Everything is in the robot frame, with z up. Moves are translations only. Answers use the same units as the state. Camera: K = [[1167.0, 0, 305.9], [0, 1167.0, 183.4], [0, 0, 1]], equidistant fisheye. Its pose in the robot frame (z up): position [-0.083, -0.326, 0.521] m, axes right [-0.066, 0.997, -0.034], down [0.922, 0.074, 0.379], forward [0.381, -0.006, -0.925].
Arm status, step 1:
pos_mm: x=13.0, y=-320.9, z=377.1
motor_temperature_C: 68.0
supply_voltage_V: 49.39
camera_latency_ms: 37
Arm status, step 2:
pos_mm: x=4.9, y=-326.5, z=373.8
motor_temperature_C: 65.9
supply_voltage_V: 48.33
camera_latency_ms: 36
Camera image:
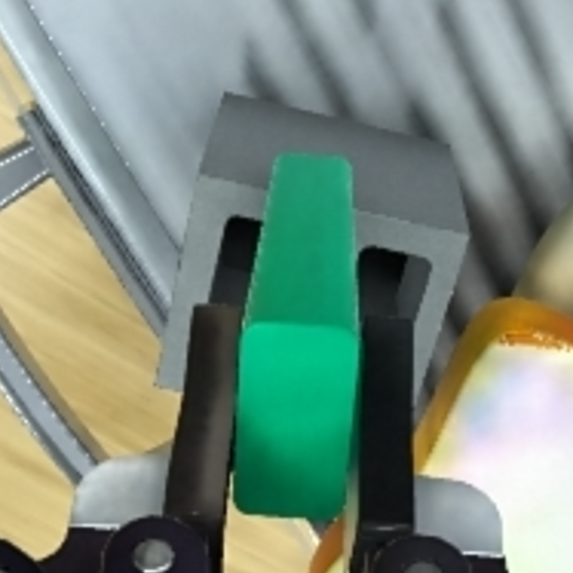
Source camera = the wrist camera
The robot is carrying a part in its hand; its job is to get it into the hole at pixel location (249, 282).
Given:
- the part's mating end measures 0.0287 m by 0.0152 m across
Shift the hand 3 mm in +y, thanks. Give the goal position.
x=4.9, y=-323.5, z=373.8
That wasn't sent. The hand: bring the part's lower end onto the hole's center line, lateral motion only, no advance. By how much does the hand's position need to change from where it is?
x=18.5, y=-11.6, z=0.0
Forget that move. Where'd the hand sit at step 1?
x=13.0, y=-320.9, z=377.1
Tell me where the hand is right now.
x=4.9, y=-326.5, z=373.8
